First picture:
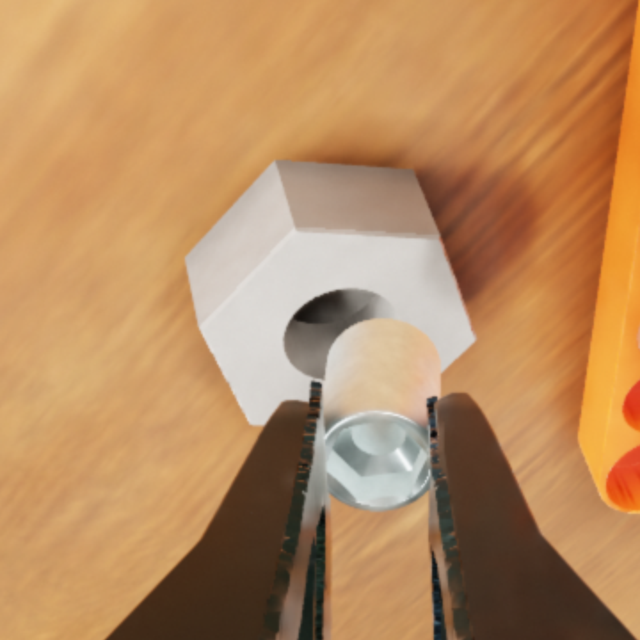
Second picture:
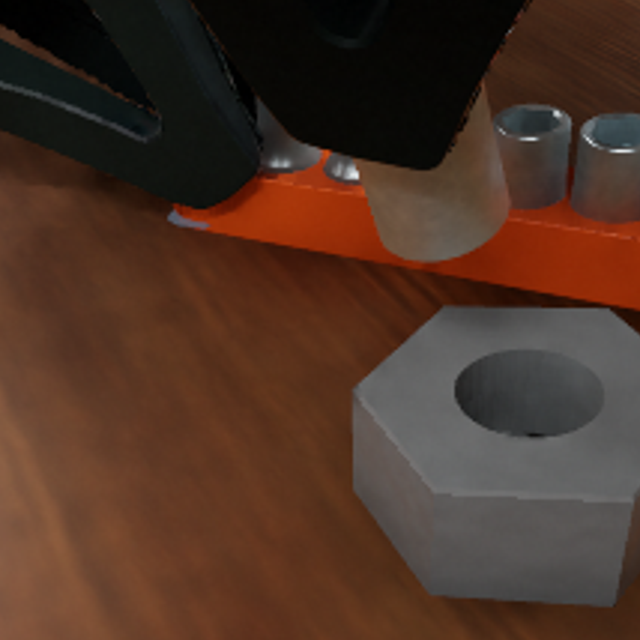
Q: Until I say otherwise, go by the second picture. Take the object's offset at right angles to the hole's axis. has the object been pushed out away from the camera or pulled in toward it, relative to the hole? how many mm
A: pushed out away from the camera, 4 mm

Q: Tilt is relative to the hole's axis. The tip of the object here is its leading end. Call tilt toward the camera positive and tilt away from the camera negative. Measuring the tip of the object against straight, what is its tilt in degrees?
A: -11°

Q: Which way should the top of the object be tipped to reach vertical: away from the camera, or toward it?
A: away

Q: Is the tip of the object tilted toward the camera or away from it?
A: away

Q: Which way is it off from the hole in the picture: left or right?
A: Left

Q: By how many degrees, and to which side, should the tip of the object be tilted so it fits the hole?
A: 12° to the left

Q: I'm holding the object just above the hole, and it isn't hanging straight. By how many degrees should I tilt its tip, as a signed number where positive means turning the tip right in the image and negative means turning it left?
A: -12°
